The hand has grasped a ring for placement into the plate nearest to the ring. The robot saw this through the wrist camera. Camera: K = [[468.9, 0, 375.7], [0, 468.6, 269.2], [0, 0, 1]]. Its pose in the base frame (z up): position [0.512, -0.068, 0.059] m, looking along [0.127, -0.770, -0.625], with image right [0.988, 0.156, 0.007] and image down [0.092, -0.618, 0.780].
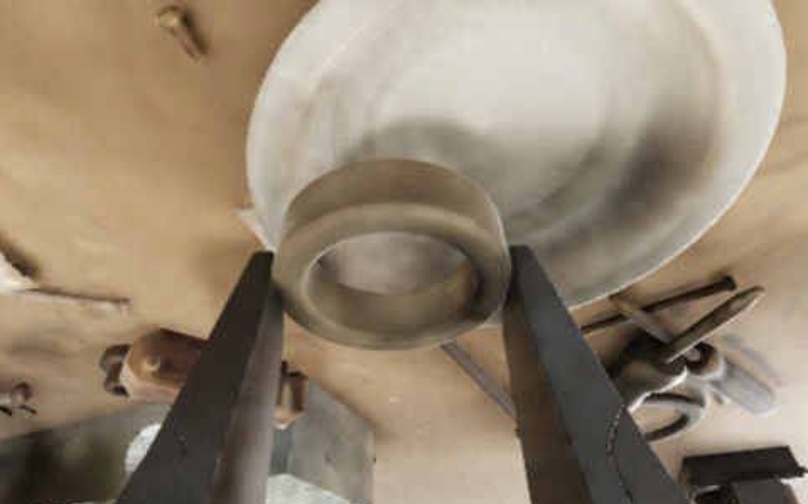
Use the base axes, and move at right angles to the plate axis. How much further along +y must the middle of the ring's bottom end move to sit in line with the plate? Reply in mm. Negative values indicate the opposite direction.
+12.9

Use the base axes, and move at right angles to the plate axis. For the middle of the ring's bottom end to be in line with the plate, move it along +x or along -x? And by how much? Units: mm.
+x, 20.6 mm

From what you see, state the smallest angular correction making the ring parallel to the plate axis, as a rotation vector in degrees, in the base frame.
[0, 1, 0]

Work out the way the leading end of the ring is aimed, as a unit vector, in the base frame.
[0.01, -0.01, -1.00]

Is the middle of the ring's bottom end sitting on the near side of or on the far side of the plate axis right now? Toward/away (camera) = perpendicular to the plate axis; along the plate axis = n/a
far side

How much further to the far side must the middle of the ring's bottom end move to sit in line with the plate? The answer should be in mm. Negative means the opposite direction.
-5.0

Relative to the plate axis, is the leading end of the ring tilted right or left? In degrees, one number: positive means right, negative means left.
+1

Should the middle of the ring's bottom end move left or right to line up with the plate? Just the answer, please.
right

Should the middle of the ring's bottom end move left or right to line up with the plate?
right
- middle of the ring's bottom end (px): (390, 245)
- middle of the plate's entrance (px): (494, 201)
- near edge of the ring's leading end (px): (367, 157)
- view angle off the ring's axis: 48°
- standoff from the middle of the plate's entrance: 3.9 mm
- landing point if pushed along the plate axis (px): (389, 232)
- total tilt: 1°
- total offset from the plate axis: 24.4 mm
